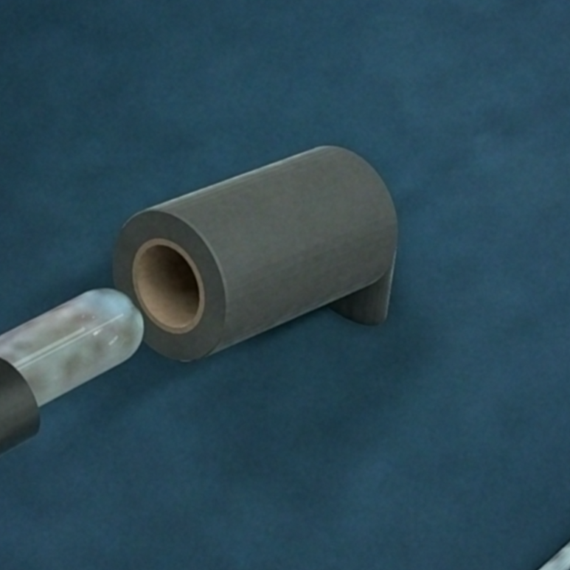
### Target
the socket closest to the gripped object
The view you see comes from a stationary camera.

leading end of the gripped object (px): (133, 312)
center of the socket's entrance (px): (168, 286)
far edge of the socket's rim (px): (141, 297)
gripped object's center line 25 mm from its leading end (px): (35, 363)
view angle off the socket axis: 48 degrees
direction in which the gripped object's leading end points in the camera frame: [0.69, -0.39, 0.60]
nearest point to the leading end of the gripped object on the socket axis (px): (124, 303)
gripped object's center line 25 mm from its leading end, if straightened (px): (40, 349)
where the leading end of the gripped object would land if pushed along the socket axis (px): (176, 294)

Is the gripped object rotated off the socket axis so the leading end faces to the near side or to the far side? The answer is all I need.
near side

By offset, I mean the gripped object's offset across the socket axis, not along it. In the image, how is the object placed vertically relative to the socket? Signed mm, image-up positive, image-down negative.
-2 mm

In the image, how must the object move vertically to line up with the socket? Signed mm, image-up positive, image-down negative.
+2 mm

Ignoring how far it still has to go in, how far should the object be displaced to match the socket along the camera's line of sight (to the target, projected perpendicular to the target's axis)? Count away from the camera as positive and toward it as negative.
+1 mm

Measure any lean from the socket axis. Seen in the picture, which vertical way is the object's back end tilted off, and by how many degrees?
Down, 5°

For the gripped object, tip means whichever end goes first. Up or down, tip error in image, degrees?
Up 5°
